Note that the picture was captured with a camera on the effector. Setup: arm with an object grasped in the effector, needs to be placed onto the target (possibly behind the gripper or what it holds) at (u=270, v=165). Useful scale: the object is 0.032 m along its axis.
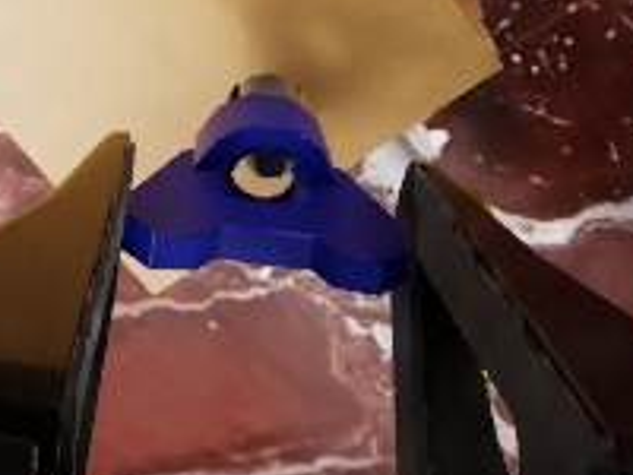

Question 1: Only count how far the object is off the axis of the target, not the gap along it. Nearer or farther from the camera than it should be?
nearer

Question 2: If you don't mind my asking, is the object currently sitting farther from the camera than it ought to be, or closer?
closer

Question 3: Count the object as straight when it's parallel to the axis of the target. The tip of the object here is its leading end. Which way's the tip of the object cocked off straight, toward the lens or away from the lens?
Away

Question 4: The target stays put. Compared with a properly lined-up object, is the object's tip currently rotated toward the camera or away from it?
The tip is rotated 9° away from the camera.

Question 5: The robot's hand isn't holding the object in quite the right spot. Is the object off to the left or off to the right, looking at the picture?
It's off to the left.

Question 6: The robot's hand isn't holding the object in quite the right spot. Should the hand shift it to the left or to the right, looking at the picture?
It should shift it to the right.

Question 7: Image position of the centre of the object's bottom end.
(260, 158)

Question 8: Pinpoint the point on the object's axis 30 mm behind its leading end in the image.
(266, 258)

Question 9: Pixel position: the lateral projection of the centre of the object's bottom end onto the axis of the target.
(271, 172)

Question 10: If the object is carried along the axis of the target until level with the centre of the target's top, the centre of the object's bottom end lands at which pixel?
(260, 150)

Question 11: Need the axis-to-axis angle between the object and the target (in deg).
9°
